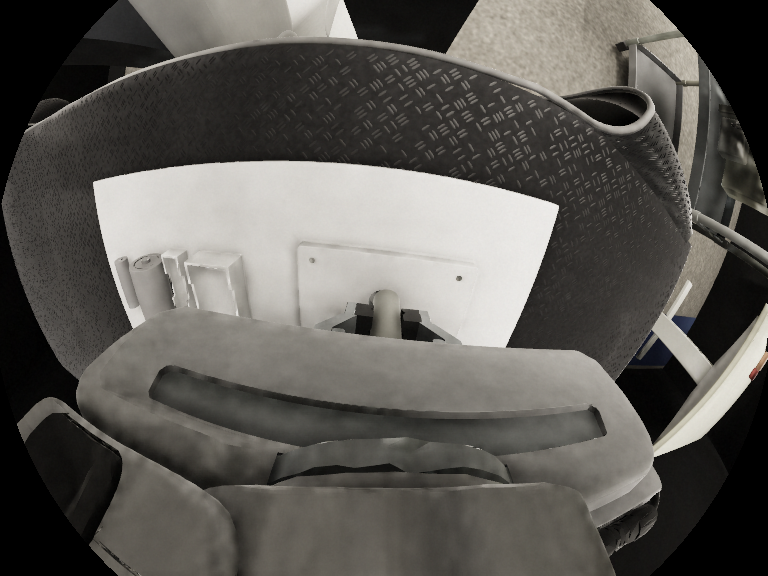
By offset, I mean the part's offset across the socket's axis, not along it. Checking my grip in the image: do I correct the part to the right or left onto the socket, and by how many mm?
Left, 2.6 mm
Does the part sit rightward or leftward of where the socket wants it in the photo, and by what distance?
Rightward, 2.6 mm
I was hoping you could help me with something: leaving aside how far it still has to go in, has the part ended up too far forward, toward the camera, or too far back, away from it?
forward
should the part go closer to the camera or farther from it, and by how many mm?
farther from the camera, 3.4 mm
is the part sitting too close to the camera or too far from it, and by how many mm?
too close to the camera, 3.4 mm
